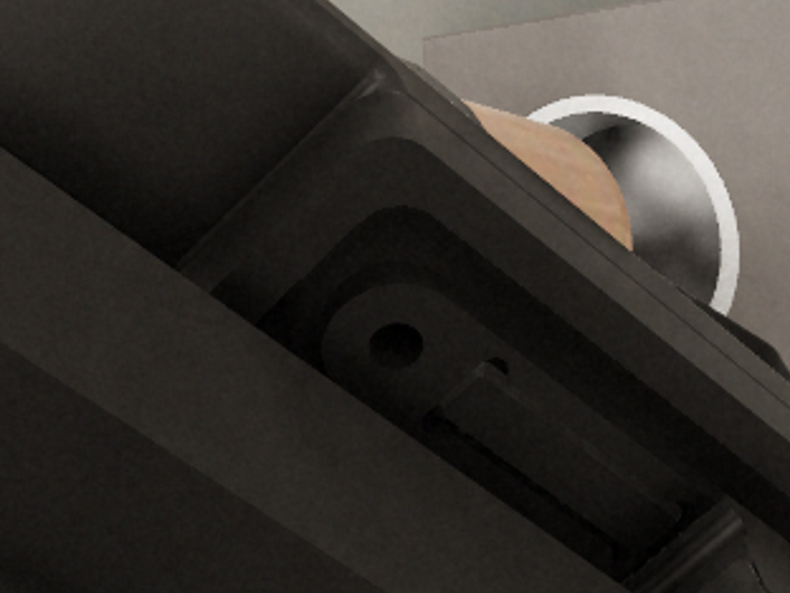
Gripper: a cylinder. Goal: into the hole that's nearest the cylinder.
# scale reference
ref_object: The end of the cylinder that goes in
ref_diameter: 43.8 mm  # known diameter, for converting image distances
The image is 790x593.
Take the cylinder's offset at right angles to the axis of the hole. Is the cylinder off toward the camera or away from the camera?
away from the camera
